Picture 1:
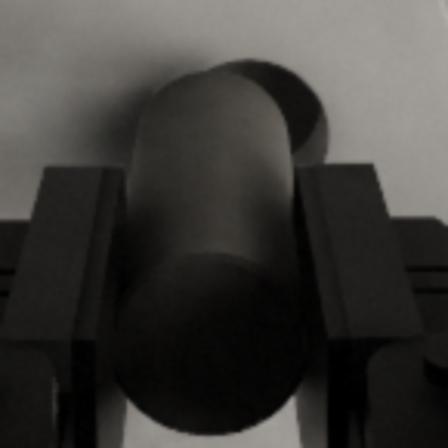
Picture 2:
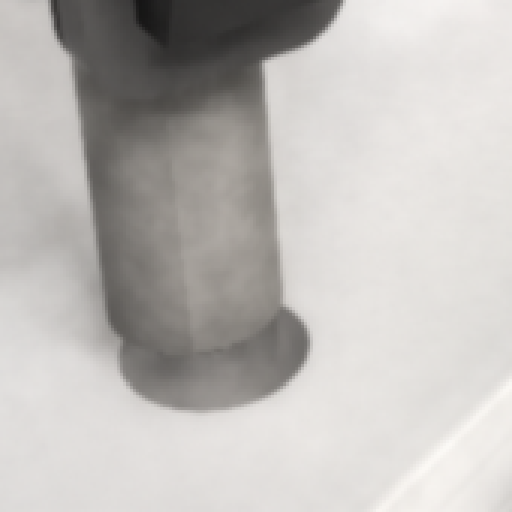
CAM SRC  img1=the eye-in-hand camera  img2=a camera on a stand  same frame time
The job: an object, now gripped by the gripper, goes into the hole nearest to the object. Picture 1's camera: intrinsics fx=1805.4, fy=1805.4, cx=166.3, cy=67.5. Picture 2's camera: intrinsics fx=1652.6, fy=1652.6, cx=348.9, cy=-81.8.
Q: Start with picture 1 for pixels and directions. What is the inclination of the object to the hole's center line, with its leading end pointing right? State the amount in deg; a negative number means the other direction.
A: -1
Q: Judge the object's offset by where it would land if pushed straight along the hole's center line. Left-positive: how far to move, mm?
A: -3.8 mm
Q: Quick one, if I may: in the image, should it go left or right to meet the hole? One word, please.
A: right
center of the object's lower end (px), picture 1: [212, 141]
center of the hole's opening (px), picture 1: [248, 136]
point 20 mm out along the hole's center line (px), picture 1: [248, 202]
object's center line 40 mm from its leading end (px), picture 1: [209, 300]
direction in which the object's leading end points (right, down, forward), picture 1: [0.03, -0.29, 0.96]
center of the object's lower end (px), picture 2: [195, 303]
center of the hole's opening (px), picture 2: [214, 347]
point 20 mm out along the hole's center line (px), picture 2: [195, 152]
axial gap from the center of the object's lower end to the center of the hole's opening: 2.4 mm
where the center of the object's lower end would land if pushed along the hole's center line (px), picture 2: [198, 325]
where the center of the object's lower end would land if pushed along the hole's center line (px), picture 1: [212, 134]
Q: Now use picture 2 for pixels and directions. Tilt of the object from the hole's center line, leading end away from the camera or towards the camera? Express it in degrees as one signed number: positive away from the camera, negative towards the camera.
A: +1
